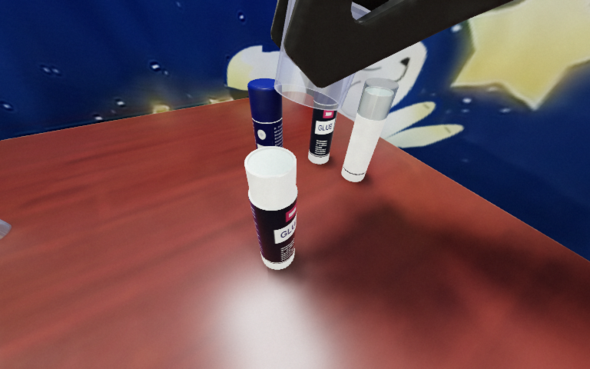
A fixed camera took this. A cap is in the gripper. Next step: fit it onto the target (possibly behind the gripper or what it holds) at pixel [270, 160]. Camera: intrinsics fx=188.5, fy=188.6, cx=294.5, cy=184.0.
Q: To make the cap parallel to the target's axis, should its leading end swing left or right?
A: right
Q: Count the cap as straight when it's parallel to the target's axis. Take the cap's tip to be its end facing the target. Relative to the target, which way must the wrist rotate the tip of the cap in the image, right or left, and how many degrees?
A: Right, 13.1 degrees
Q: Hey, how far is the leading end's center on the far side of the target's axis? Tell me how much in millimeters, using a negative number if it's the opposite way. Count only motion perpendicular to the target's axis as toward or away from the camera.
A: 4
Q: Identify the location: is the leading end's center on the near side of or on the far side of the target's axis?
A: far side
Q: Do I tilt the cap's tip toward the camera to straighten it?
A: No.
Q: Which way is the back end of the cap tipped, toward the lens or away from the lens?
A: Away from the lens
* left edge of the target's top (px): (244, 160)
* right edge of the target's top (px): (296, 160)
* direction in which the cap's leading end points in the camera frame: [-0.25, 0.75, 0.62]
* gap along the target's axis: 25 mm
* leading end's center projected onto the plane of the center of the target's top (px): (304, 154)
